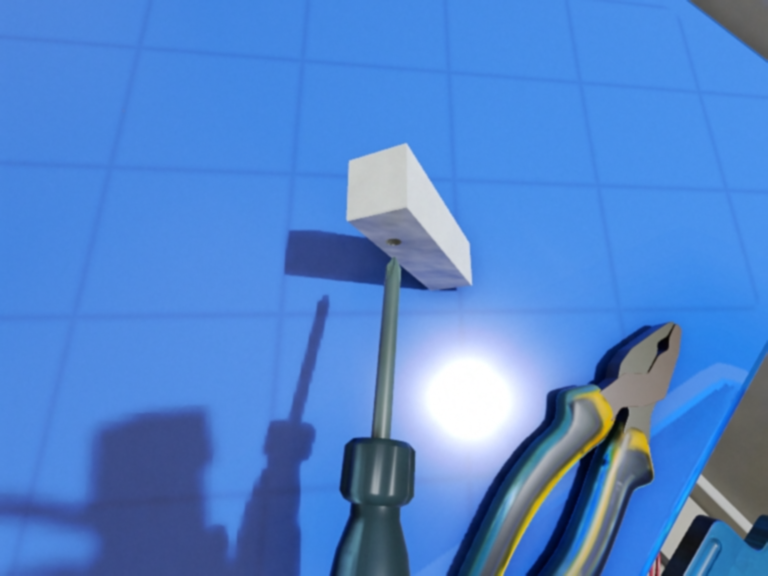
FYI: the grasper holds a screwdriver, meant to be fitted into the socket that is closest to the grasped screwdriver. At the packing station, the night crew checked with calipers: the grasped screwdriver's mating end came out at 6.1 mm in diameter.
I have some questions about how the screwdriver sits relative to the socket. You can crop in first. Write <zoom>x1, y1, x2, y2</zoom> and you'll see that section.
<zoom>330, 200, 460, 330</zoom>
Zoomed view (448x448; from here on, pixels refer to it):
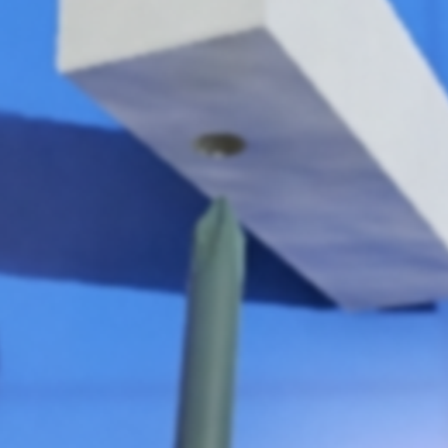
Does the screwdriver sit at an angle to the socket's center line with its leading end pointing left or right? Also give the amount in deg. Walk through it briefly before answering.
Leading end at (221, 199)
20 mm back along its center line: (210, 352)
If it were straight, that would be at (221, 365)
The difference has a component of 11.3 px left
At about 9.08 px/mm, that's 11.3 / 9.08 = 1.2 mm
Its rear end leans asin(1.2 / 20) = 3° that way, so its leading end points right
=> Right, 3°
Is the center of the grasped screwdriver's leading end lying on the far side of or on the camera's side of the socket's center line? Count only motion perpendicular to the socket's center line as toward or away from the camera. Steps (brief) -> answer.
Leading end at (221, 199), socket at (218, 145)
Gap along the axis ≈ 9.8 mm
Pushed straight in, it lands at (221, 122)
Its miss has a component of 22.3 px towards the camera
Scale that way ≈ 3.55 px/mm
Offset = 22.3 / 3.55 = 6.3 mm
=> Camera's side
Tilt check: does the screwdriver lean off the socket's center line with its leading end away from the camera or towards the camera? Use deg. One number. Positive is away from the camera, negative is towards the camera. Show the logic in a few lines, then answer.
If it were straight, the screwdriver would be seen about 68° from end-on
It's seen about 56° from end-on
Its rear end leans 68 - 56 = 12° towards the camera, so its leading end points away from the camera
=> 12
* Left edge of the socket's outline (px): (190, 145)
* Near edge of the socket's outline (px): (218, 133)
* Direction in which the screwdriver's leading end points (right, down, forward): [0.07, -0.87, 0.48]
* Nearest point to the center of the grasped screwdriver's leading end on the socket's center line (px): (218, 219)
